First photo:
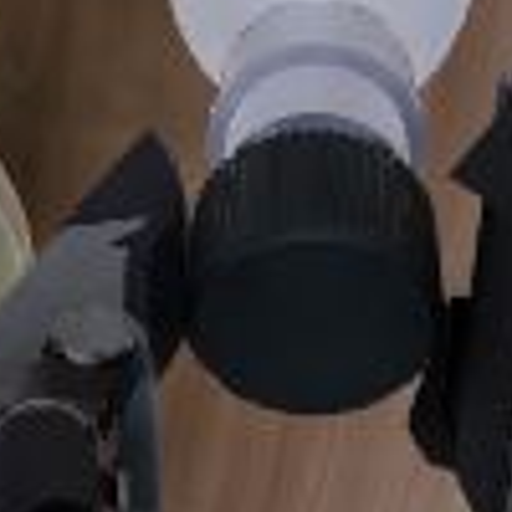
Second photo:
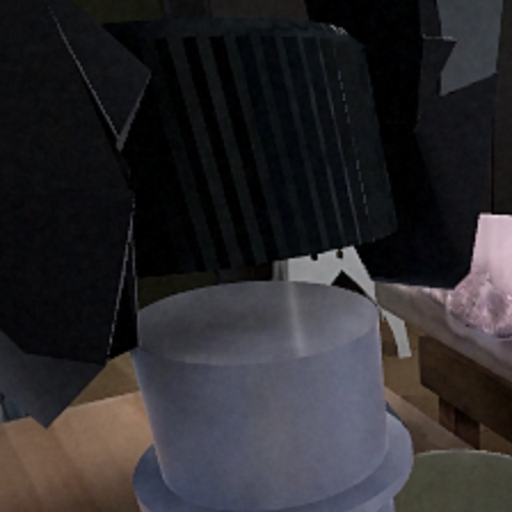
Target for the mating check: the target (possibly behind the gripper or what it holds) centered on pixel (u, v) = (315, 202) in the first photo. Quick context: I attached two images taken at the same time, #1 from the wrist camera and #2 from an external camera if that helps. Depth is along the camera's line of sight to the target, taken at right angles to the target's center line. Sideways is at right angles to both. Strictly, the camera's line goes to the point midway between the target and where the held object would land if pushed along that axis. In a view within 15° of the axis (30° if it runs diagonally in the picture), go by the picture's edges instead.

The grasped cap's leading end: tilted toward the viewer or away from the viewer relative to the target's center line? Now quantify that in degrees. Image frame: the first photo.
11° toward
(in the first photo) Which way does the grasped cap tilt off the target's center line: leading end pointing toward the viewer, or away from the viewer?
Toward
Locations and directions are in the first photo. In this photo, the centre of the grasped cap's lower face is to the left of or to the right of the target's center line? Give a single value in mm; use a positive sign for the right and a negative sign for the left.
-0.1
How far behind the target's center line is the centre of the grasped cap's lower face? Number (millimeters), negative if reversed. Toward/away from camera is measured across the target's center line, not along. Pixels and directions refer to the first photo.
-0.3
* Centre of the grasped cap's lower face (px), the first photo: (314, 228)
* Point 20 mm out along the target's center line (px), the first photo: (314, 277)
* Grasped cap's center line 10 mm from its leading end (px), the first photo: (313, 279)
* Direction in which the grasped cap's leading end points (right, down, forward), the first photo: [0.00, -0.66, 0.75]
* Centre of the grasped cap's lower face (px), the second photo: (250, 247)
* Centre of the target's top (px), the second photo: (258, 317)
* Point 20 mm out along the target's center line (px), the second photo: (228, 126)
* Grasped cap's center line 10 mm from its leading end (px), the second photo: (223, 147)
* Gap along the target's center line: 8.0 mm
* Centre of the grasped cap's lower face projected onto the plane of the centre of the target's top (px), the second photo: (261, 317)
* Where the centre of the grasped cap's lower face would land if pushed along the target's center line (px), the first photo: (314, 200)
